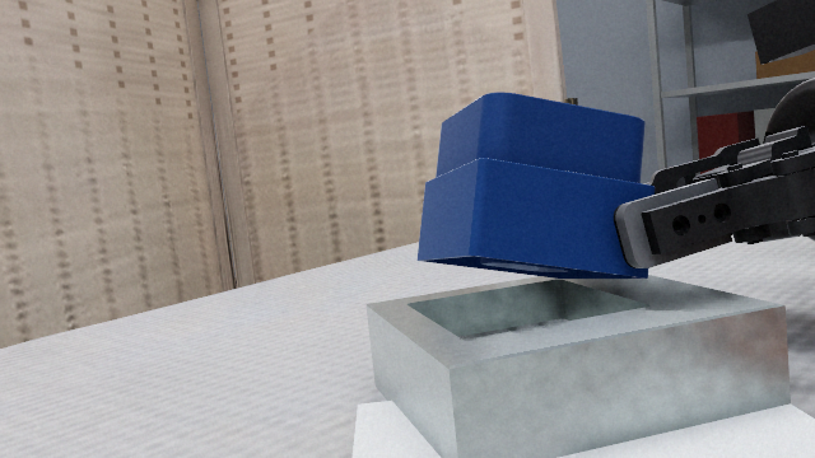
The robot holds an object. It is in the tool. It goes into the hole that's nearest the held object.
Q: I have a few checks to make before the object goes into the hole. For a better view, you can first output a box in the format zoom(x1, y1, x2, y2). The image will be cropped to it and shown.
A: zoom(310, 28, 740, 458)
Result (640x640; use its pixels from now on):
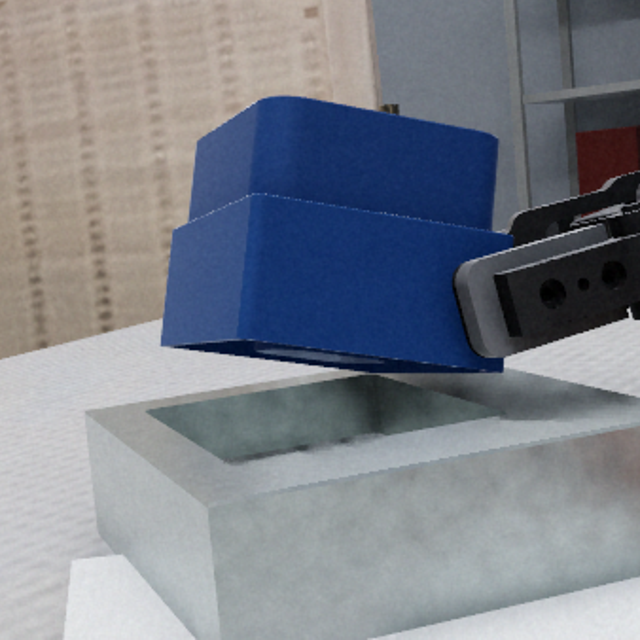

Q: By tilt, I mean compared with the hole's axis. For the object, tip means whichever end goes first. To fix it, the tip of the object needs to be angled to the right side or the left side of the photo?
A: It needs to be angled to the right side.

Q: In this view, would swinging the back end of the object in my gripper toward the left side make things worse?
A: No

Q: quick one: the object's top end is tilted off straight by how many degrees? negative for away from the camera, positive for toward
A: -13°

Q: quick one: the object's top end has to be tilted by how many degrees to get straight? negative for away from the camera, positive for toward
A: +13°

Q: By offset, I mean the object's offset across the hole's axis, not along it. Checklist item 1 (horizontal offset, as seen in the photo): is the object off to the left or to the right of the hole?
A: Right

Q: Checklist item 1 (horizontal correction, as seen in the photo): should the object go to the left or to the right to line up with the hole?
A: Left

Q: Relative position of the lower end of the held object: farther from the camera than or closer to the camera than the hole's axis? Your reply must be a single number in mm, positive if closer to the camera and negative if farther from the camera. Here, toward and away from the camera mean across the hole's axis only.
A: 2.9

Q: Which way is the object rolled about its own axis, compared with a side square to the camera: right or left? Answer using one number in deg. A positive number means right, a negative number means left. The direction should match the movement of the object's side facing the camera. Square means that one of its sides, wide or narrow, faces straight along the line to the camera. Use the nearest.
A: 24

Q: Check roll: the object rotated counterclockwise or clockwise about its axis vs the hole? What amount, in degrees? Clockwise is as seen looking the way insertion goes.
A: 0 deg

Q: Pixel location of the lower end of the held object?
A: (318, 358)

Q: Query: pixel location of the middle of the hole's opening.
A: (310, 411)

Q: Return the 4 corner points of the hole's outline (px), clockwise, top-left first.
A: (142, 410), (371, 373), (511, 413), (228, 464)

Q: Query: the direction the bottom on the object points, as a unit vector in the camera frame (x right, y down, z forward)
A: [-0.11, 0.99, -0.10]

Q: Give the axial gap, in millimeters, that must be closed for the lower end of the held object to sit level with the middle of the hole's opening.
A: 13.7 mm

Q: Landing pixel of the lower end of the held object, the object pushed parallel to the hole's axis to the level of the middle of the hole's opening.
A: (323, 413)

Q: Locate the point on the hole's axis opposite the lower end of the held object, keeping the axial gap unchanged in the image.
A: (305, 357)

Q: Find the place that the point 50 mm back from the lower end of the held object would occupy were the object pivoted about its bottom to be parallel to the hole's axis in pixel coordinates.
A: (299, 153)

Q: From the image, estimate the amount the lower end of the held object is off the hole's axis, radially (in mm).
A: 4.1 mm
